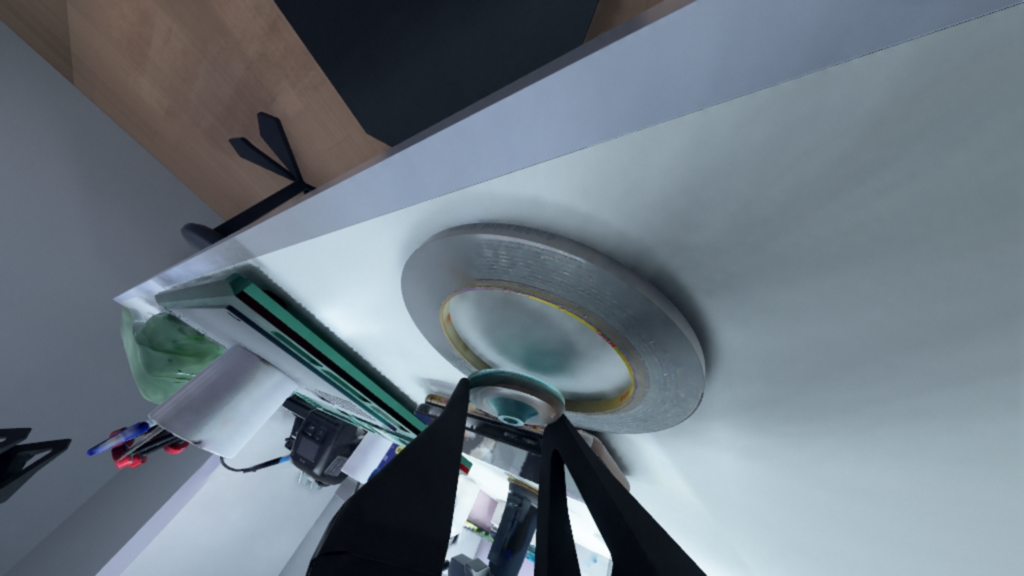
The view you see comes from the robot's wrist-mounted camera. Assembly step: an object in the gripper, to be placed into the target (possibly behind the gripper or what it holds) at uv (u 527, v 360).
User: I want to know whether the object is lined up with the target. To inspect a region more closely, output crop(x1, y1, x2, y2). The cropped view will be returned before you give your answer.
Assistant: crop(370, 190, 680, 500)
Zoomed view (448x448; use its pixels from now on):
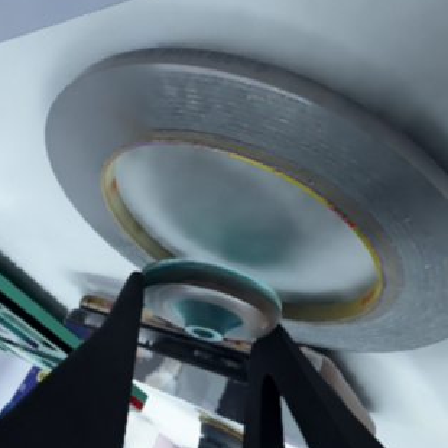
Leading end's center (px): (210, 287)
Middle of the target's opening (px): (228, 245)
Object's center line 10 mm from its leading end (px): (203, 320)
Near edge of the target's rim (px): (263, 166)
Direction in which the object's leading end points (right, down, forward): [0.23, -0.75, 0.62]
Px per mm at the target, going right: 3.6
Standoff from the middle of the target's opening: 5.9 mm
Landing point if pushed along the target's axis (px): (218, 270)
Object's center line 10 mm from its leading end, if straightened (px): (197, 318)
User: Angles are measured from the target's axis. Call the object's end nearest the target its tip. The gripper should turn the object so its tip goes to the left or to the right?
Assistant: So the tip goes to the right.
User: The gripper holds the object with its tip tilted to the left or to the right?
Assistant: The tip is tilted to the left.
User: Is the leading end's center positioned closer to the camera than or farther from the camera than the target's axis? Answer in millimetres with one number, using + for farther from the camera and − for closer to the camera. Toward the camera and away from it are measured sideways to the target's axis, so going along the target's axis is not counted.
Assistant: 17.9
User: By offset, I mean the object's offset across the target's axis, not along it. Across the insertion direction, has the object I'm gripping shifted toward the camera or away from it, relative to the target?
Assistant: It has shifted away from the camera.
